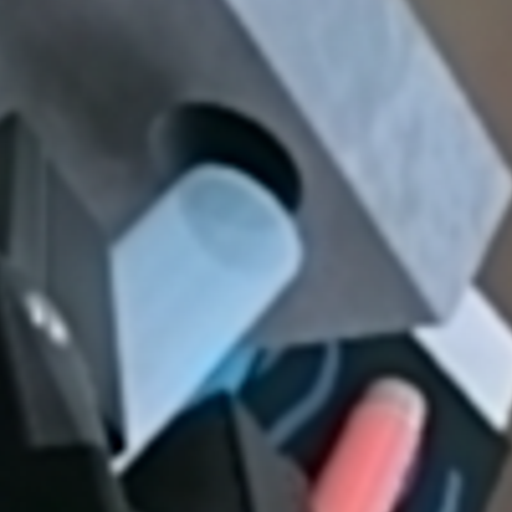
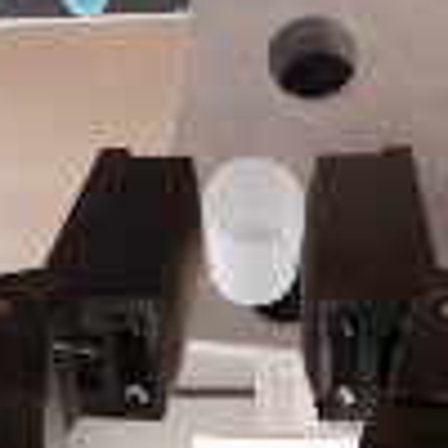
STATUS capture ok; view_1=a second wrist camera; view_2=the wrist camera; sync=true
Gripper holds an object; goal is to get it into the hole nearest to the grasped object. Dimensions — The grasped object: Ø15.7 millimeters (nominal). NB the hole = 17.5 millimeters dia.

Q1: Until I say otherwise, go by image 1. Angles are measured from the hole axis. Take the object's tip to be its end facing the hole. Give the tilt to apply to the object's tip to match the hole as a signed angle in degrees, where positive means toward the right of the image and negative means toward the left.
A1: -9°

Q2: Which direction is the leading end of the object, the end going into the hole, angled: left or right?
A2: right

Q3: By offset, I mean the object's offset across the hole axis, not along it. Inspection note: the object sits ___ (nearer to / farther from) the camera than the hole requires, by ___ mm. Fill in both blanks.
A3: Farther from, 5 mm

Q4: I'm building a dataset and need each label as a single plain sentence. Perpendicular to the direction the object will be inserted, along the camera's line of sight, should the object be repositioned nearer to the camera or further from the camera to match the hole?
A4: It should be repositioned nearer to the camera.
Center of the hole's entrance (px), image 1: (225, 167)
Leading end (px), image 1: (238, 226)
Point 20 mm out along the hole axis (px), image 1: (140, 300)
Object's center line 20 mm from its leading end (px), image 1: (126, 345)
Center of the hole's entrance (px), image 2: (288, 277)
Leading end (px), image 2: (253, 264)
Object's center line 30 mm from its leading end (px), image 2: (254, 206)
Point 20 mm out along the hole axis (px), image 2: (276, 255)
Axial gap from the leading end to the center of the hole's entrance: 2 mm
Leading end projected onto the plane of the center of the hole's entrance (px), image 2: (255, 266)
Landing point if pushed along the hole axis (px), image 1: (246, 213)
